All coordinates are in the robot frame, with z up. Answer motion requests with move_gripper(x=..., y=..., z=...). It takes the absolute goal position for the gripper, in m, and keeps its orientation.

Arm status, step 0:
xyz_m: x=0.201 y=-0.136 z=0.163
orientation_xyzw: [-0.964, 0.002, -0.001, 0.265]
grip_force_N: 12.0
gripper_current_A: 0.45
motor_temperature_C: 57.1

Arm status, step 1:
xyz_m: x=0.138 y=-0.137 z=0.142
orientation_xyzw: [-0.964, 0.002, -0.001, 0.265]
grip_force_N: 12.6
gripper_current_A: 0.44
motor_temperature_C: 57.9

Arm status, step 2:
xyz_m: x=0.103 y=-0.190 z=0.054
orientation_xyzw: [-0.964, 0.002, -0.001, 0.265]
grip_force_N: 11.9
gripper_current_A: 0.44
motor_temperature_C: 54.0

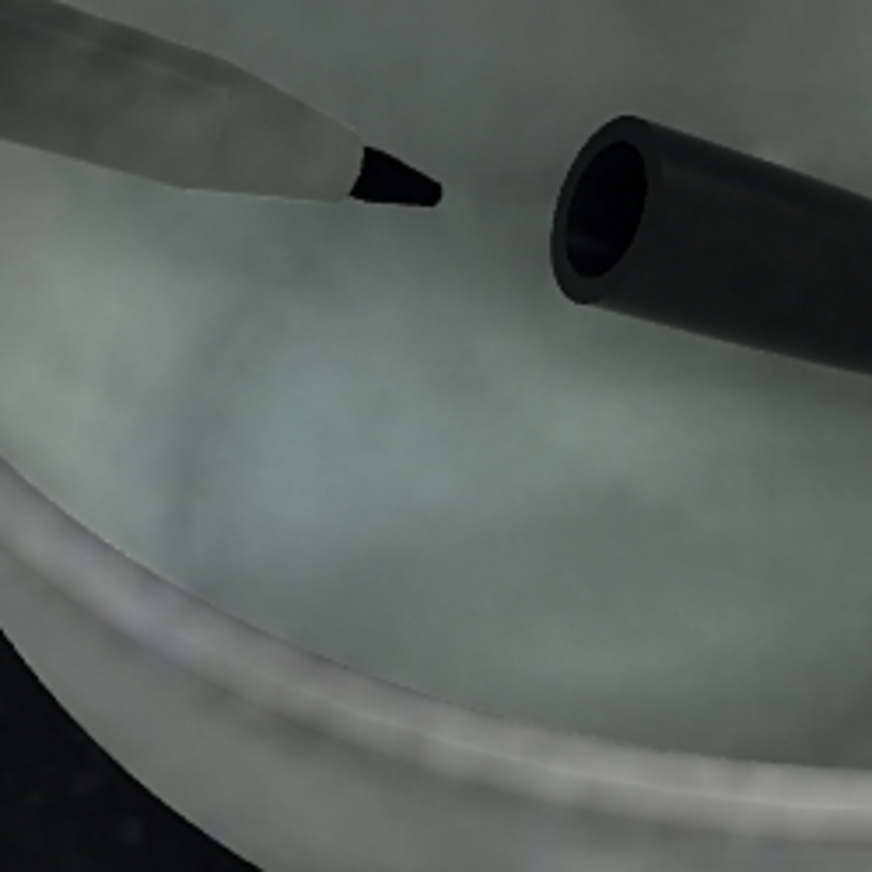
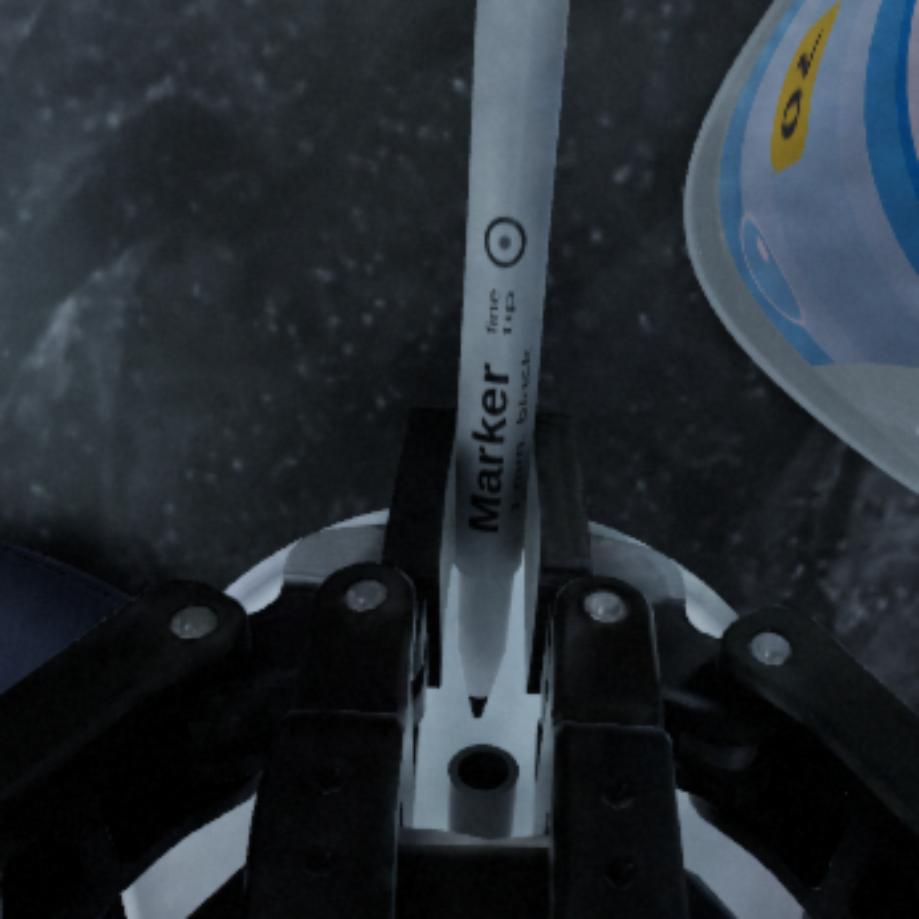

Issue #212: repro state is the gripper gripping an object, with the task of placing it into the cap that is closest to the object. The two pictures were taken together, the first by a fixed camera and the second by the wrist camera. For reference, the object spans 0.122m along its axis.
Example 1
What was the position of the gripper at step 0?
x=0.201 y=-0.136 z=0.163
